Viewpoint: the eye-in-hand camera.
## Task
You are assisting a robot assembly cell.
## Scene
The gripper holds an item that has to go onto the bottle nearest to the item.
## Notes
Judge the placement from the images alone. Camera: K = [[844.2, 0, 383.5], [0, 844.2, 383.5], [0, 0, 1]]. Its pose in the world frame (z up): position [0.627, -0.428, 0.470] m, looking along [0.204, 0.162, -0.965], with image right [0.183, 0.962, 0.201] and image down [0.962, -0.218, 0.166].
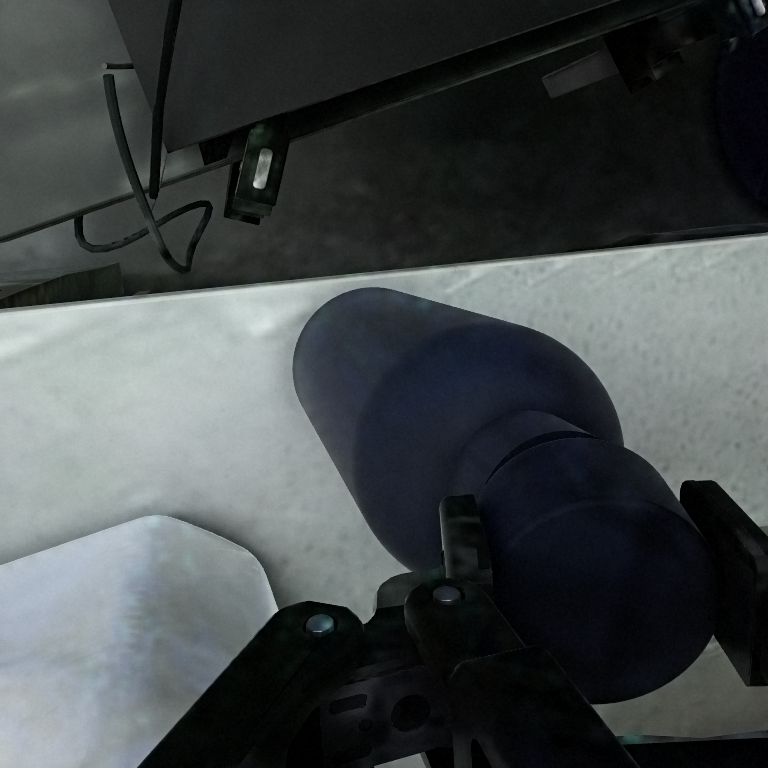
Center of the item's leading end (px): (571,531)
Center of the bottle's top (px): (559,514)
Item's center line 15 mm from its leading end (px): (587,570)
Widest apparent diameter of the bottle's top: 172 px
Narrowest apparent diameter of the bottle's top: 153 px
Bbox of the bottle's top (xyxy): [476, 430, 638, 596]
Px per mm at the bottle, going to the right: 4.5
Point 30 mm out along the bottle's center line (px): (627,568)
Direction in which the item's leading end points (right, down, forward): [0.01, -0.32, 0.95]
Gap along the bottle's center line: 5.5 mm
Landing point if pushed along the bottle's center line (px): (560,522)
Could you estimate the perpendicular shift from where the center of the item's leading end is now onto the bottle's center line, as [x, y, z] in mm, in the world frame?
[-1.8, 0.0, 0.0]
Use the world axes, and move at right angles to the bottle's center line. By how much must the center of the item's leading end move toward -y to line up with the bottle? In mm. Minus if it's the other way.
0.0
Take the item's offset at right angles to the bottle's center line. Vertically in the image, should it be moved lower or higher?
Higher
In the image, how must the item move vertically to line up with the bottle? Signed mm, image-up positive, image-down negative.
+1.7 mm
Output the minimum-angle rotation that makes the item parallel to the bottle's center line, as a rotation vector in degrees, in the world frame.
[-14, -7, 0]
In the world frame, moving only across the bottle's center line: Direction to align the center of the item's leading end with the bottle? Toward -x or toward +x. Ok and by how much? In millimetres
1.8 mm -x
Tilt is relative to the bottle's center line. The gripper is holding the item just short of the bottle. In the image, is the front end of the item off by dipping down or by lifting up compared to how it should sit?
up
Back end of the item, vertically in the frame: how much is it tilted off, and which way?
9°, down
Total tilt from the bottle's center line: 15°
